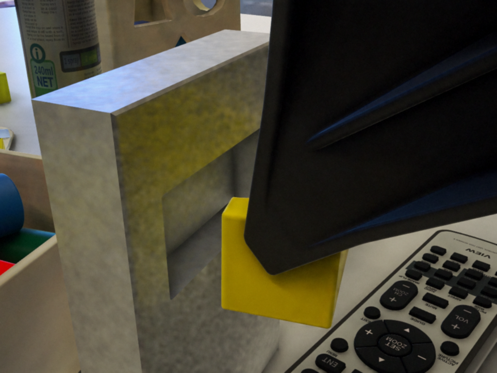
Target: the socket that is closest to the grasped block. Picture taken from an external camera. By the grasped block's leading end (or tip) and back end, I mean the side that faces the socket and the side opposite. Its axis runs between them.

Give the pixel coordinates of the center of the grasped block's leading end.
(251, 208)
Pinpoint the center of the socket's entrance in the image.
(223, 201)
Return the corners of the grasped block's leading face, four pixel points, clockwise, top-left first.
(276, 126), (272, 204), (219, 309), (219, 214)
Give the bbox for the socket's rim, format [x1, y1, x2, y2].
[161, 120, 267, 301]
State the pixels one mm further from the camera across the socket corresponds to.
1.5
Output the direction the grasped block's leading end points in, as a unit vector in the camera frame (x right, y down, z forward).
[-0.96, -0.15, 0.23]
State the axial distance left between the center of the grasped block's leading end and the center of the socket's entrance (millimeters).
8.2 mm
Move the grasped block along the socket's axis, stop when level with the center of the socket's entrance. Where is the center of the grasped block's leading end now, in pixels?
(227, 202)
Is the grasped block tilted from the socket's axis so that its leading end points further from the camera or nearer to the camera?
Nearer
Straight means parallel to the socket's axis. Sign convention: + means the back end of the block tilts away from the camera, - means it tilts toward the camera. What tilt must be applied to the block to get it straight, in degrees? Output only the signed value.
-11
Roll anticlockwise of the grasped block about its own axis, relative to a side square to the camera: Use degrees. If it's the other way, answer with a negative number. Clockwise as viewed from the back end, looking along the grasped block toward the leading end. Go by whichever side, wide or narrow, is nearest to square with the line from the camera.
31
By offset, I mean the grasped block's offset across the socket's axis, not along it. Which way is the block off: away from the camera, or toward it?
away
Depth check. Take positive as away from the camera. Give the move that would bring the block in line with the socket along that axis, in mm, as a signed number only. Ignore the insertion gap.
-2.3
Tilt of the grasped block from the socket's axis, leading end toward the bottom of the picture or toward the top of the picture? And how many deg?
Down, 3 degrees
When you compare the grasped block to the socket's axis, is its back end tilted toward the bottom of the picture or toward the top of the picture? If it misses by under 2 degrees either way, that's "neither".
Up
